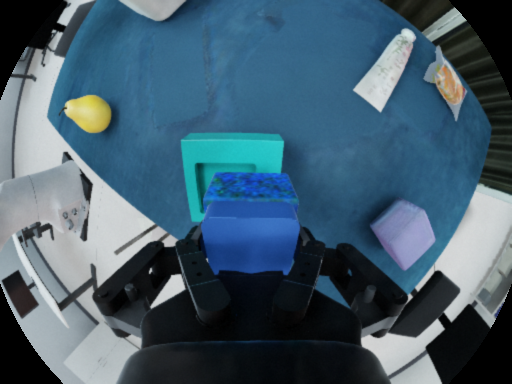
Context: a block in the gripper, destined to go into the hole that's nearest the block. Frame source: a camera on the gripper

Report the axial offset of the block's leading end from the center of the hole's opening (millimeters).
35.9 mm
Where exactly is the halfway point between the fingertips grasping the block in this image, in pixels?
(250, 232)
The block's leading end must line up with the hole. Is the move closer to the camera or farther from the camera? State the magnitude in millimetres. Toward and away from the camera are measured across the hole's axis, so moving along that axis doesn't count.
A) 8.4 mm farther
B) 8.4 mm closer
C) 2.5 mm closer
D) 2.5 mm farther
A
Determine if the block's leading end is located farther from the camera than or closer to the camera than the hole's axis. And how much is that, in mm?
closer, 8.4 mm
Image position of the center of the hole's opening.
(225, 190)
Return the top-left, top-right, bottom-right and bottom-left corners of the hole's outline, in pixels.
(194, 162), (256, 163), (253, 215), (200, 213)
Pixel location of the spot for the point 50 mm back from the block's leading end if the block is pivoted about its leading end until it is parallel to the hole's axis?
(251, 243)
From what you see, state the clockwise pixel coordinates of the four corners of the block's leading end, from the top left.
(213, 171), (288, 173), (281, 231), (218, 230)
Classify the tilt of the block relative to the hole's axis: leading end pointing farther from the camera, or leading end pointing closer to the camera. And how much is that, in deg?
farther, 0.6 degrees
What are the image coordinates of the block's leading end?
(250, 204)
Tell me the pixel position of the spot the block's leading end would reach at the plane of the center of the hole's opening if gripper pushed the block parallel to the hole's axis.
(250, 186)
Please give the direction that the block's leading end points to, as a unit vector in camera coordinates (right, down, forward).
[-0.02, -0.48, 0.88]
